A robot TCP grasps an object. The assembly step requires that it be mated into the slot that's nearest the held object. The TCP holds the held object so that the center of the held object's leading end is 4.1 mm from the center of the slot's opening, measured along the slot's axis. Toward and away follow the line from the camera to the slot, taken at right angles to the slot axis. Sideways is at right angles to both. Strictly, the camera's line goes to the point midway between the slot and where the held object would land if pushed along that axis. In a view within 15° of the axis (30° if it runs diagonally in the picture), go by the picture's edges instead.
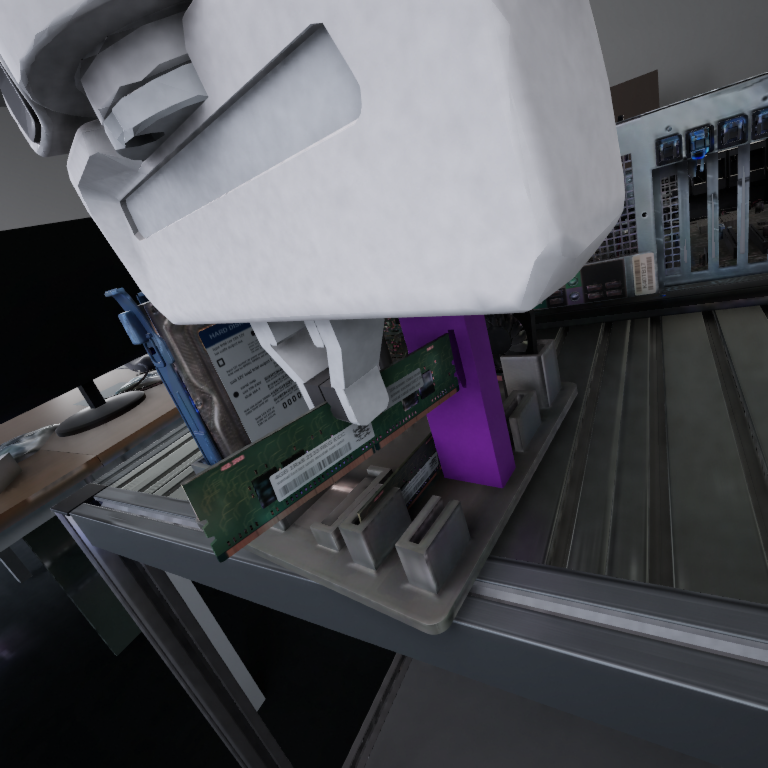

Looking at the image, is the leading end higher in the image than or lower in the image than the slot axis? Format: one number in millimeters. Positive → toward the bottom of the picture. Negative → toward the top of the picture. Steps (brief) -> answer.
Leading end at (453, 362), slot at (457, 359)
Gap along the axis ≈ 4.1 mm
Pushed straight in, it lands at (456, 358)
Its miss has a component of 0.8 px toward the top of the picture
Scale that way ≈ 1.98 px/mm
Offset = 0.8 / 1.98 = 0.4 mm
So: -0.4
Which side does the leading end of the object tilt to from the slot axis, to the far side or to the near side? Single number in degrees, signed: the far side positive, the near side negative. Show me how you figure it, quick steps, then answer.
If it were straight, the object would be seen about 39° from end-on
It's seen about 44° from end-on
Its rear end leans 44 - 39 = 5° to the far side, so its leading end points to the near side
So: -5
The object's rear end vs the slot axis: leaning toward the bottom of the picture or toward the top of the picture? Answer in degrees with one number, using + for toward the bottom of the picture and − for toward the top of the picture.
-7
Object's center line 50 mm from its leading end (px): (384, 406)
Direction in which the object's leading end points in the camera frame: [0.68, -0.41, 0.60]
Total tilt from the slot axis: 8 deg
